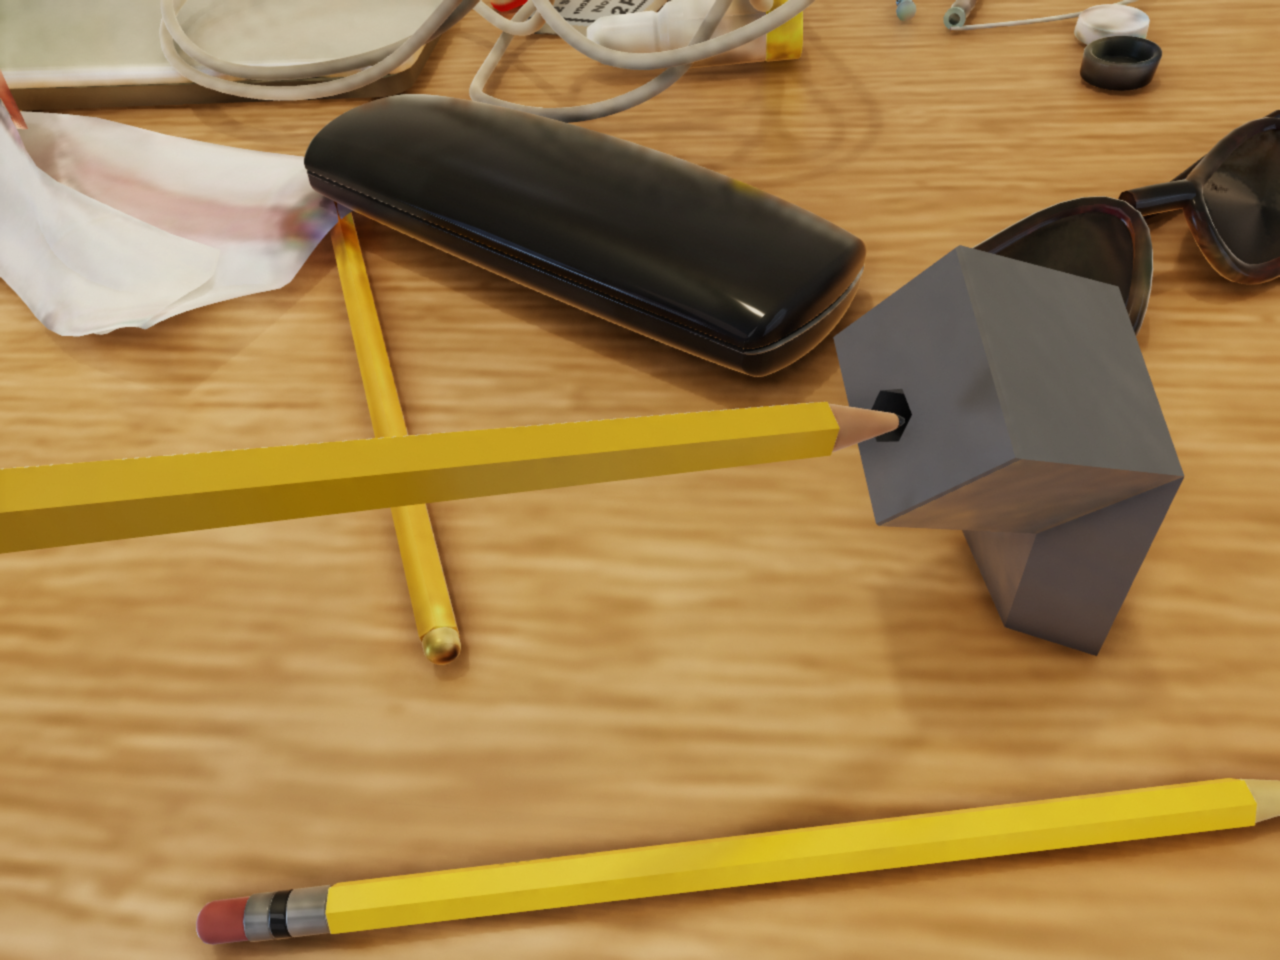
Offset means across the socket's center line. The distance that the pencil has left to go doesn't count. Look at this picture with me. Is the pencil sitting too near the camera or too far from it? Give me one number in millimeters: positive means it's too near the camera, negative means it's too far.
+10.0 mm
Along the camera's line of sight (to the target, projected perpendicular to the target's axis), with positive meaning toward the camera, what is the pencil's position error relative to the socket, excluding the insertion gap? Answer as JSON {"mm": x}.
{"mm": 10.0}
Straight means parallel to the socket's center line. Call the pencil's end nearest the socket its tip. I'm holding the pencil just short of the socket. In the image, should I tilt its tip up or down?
Down
